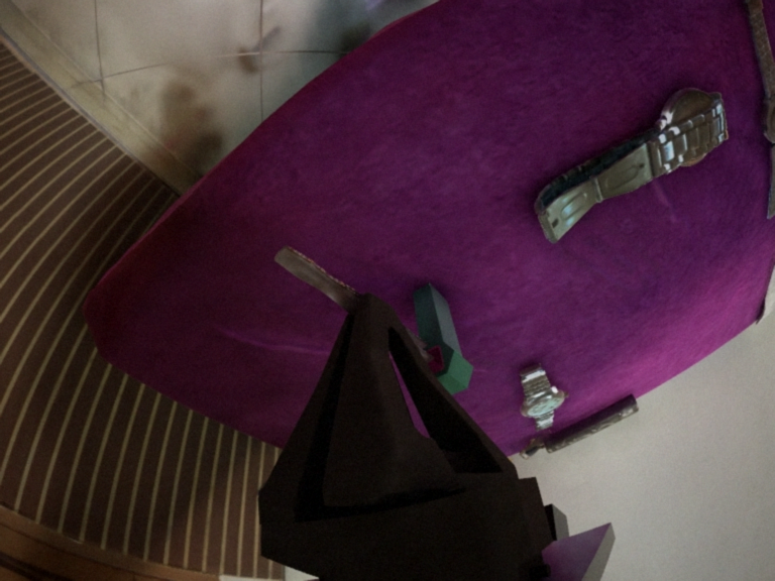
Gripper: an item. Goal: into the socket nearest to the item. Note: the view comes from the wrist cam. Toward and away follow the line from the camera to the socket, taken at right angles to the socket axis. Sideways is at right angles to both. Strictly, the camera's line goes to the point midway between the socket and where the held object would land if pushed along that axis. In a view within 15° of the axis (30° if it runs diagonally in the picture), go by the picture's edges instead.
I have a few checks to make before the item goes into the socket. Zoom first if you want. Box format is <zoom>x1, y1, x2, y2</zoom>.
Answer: <zoom>380, 300, 490, 410</zoom>
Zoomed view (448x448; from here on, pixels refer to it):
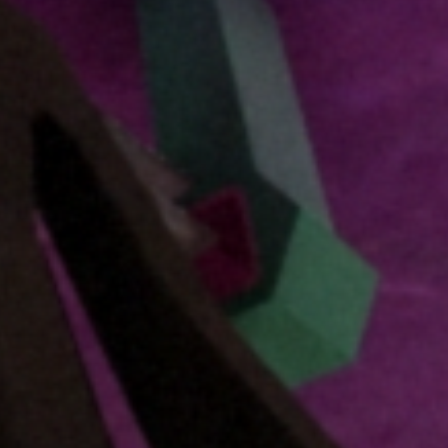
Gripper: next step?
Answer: Swing the item's rear end 3 degrees up in the image, pivoting on its leading end. Twist it 11 degrees clockwise, as seen from its rear end. Move the item 3.5 mm towards the camera. Then push it straight in.
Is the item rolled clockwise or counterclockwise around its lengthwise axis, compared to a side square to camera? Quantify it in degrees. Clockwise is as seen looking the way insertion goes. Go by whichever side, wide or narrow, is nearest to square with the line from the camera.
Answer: 26 degrees clockwise
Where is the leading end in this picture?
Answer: [191, 222]
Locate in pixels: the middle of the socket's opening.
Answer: [216, 247]
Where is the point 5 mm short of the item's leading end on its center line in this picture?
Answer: [165, 204]
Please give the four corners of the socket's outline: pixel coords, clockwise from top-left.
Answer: [181, 219], [238, 191], [254, 276], [194, 304]
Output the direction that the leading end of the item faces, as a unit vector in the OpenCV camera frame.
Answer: [0.64, 0.50, 0.58]
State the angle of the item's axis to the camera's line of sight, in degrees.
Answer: 43
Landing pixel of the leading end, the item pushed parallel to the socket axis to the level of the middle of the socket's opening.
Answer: [200, 229]
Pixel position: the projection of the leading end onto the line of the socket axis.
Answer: [207, 240]
